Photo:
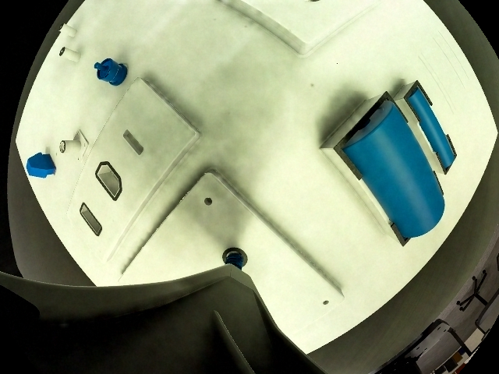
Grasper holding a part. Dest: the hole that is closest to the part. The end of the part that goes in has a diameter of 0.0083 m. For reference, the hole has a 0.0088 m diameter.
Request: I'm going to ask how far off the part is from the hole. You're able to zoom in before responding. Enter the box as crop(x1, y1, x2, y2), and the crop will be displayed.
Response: crop(180, 220, 280, 320)
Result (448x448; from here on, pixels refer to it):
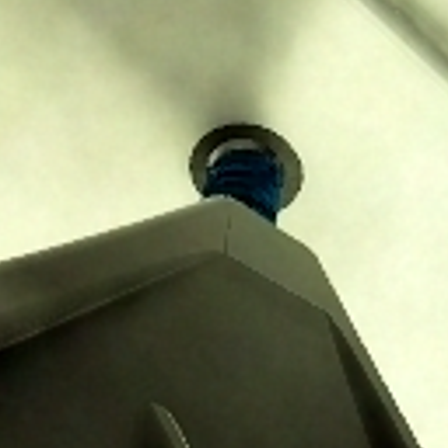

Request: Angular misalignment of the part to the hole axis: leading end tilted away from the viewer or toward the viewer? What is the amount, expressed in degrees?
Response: away, 3°
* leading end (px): (245, 178)
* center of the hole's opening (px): (245, 172)
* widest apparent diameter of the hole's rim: 79 px
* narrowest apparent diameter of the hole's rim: 64 px
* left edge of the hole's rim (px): (207, 162)
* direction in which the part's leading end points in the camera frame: [0.04, -0.13, 0.99]
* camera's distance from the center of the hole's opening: 10.0 cm
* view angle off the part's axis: 30°
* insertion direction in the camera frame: [0.07, -0.18, 0.98]
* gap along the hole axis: 1 mm
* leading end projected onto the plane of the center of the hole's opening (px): (246, 173)
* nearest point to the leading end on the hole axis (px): (244, 178)
